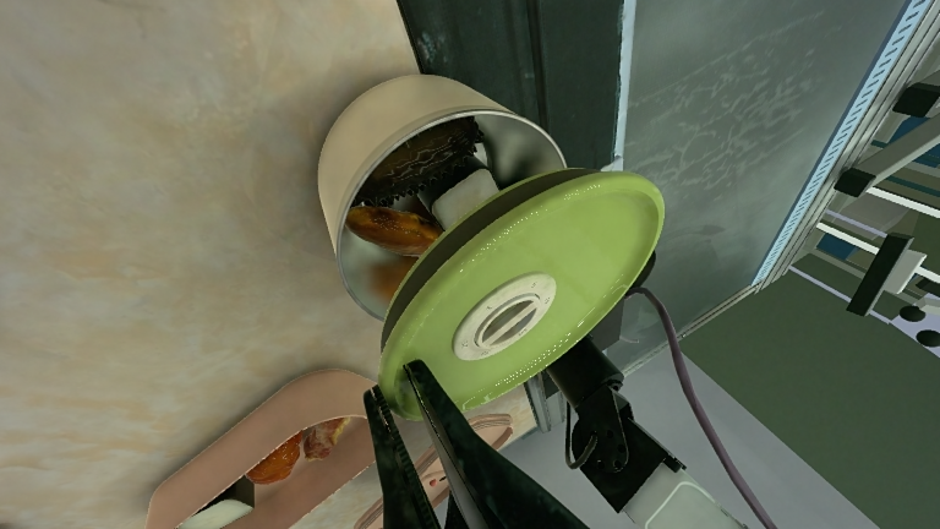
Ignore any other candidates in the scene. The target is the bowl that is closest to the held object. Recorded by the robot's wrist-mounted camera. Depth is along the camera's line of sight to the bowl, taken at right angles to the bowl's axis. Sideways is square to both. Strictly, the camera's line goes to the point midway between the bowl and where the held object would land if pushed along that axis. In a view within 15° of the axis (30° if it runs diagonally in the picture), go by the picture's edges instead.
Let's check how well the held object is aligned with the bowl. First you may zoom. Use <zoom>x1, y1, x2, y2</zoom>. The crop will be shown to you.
<zoom>200, 49, 680, 529</zoom>
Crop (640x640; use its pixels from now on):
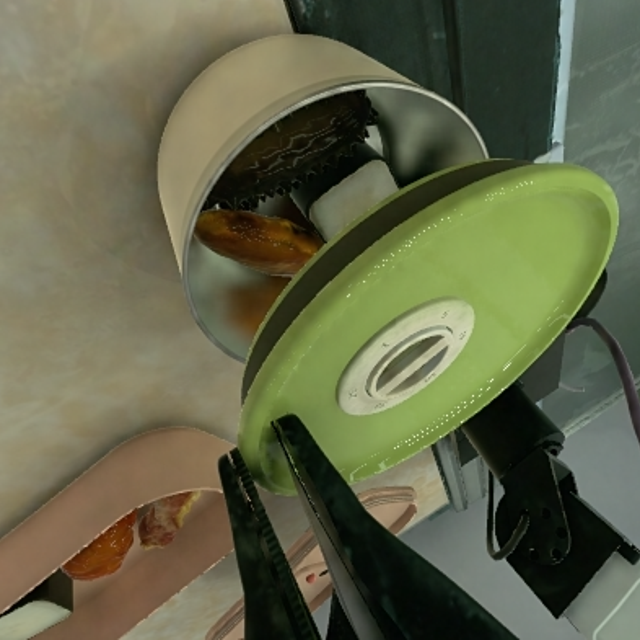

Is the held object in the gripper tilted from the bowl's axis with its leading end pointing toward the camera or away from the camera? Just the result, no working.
Toward

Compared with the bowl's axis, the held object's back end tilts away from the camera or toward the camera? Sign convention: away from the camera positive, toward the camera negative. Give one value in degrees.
9

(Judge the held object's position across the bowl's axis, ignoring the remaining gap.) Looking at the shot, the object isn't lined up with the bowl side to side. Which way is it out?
Right

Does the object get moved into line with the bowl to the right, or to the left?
left

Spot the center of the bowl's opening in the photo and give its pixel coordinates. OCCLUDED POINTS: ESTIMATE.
(355, 254)

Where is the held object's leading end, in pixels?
(416, 323)

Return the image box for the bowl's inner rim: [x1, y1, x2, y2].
[187, 88, 485, 370]

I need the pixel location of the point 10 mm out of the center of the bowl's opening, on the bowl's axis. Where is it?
(368, 271)

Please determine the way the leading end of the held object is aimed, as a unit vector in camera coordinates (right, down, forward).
[-0.51, -0.65, 0.56]

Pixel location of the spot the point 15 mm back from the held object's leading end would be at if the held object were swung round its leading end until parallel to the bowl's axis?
(445, 359)

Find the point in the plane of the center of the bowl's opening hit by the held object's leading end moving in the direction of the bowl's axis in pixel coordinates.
(358, 253)
